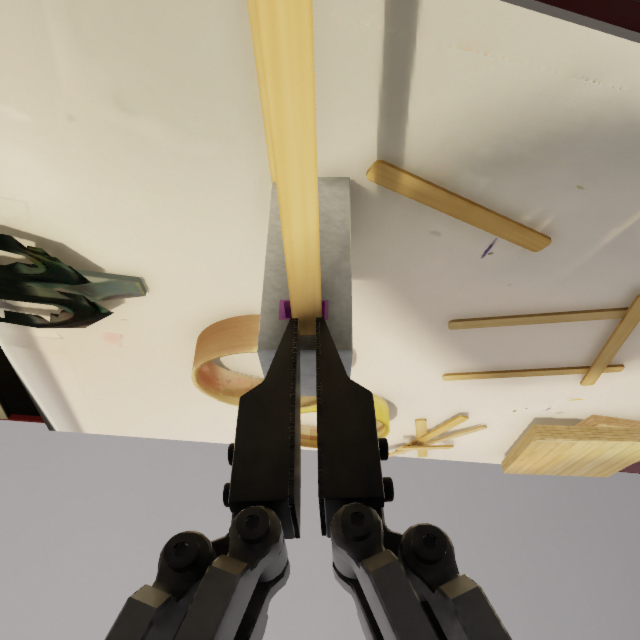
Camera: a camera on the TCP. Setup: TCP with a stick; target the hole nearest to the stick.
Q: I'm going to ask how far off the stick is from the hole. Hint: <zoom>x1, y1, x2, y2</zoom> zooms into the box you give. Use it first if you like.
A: <zoom>250, 230, 390, 370</zoom>
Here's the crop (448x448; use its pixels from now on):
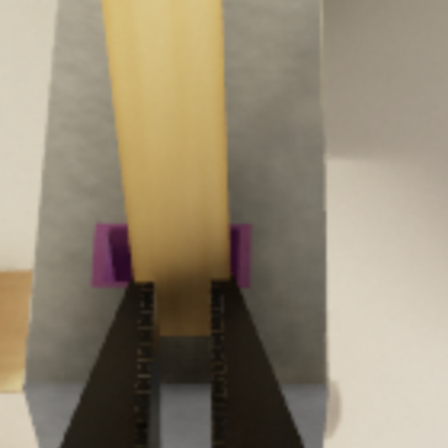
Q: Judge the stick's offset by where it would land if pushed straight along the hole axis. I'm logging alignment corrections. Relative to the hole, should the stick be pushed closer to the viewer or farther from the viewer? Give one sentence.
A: It should be pushed farther from the viewer.
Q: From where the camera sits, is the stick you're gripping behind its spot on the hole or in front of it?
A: In front
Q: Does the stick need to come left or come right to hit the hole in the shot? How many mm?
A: Left, 1 mm
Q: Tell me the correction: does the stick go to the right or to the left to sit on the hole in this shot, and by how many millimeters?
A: To the left, 1 millimeter
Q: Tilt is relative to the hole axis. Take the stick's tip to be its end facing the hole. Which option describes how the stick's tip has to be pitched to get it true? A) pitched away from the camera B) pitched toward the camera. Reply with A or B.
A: A
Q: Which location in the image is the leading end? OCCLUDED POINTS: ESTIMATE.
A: (186, 328)
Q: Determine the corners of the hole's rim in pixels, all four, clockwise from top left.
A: (106, 227), (239, 228), (238, 282), (103, 281)
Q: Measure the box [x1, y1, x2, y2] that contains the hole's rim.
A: [103, 227, 239, 282]
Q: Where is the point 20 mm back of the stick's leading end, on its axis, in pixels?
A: (176, 199)
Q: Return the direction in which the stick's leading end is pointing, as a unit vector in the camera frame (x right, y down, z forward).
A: [0.02, 0.57, 0.82]
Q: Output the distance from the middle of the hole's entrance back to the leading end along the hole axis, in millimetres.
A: 3
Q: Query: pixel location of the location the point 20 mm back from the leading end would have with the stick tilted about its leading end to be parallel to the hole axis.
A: (178, 214)
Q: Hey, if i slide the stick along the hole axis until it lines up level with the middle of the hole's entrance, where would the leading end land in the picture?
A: (187, 343)
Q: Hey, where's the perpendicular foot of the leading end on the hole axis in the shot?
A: (170, 239)
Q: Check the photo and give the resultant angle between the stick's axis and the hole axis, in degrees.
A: 4
